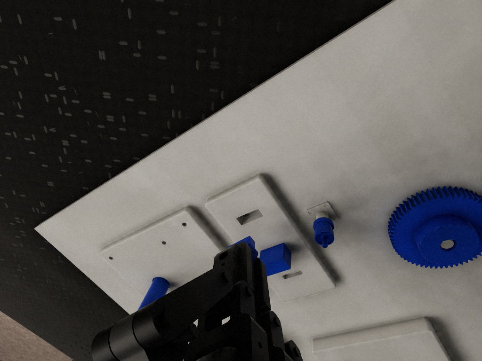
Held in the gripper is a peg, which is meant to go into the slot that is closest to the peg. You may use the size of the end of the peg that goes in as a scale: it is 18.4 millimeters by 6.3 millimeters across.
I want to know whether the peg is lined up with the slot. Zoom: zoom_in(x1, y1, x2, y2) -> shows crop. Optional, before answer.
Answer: zoom_in(190, 180, 290, 280)
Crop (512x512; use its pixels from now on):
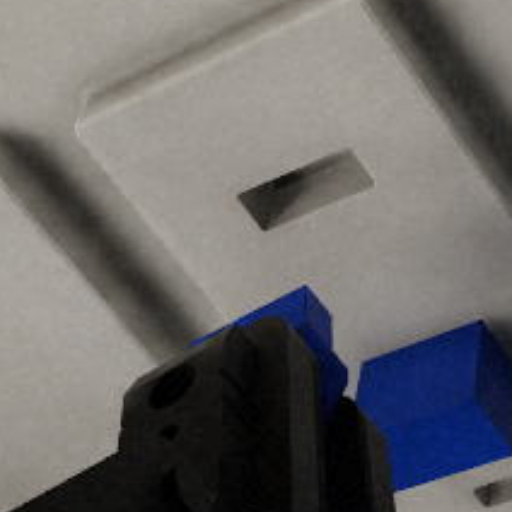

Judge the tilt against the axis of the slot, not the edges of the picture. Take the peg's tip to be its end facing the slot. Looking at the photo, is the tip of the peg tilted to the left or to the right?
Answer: To the left.

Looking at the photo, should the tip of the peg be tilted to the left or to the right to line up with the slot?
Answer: To the right.

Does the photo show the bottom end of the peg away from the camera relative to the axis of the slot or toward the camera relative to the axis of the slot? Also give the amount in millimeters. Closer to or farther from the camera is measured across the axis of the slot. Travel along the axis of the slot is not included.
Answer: away, 4.7 mm

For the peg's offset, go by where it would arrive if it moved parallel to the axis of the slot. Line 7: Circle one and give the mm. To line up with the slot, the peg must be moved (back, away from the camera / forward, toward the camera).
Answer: Forward, toward the camera, 4.7 mm

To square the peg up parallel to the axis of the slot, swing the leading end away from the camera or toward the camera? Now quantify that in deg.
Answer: toward, 5°

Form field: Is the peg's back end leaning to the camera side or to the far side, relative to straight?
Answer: The back end leans 5° to the camera side.

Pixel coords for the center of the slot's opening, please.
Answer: [305, 191]

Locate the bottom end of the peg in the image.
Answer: [260, 330]

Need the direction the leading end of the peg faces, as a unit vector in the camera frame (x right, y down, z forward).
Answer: [0.03, -0.46, 0.89]

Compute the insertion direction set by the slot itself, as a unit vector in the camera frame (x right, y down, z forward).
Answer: [0.18, -0.51, 0.84]

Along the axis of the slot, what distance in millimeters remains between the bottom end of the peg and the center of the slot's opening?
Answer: 24.5 mm

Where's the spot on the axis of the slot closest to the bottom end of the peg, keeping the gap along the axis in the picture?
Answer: [275, 306]

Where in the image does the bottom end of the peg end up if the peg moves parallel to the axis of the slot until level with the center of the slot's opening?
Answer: [291, 214]

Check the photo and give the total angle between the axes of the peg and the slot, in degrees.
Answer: 9°
